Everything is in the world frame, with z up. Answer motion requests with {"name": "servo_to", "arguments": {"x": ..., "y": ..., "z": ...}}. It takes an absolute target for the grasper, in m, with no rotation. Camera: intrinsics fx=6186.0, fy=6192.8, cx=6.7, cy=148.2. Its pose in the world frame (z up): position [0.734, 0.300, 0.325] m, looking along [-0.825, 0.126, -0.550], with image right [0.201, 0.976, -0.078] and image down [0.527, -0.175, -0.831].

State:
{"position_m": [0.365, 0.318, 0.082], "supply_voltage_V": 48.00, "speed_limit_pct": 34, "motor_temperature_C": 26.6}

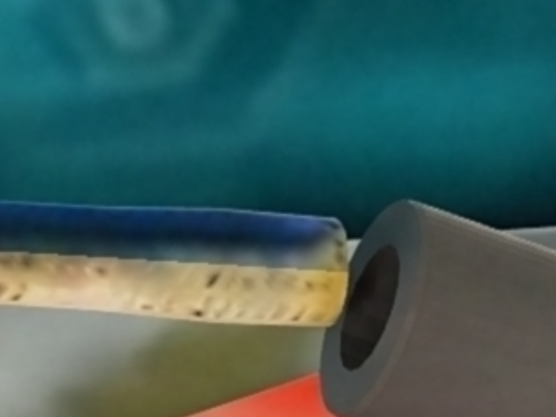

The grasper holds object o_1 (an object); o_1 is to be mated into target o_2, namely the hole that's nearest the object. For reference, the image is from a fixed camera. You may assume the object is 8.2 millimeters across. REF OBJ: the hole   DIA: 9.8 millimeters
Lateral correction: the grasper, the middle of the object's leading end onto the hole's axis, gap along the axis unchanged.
{"name": "servo_to", "arguments": {"x": 0.365, "y": 0.317, "z": 0.080}}
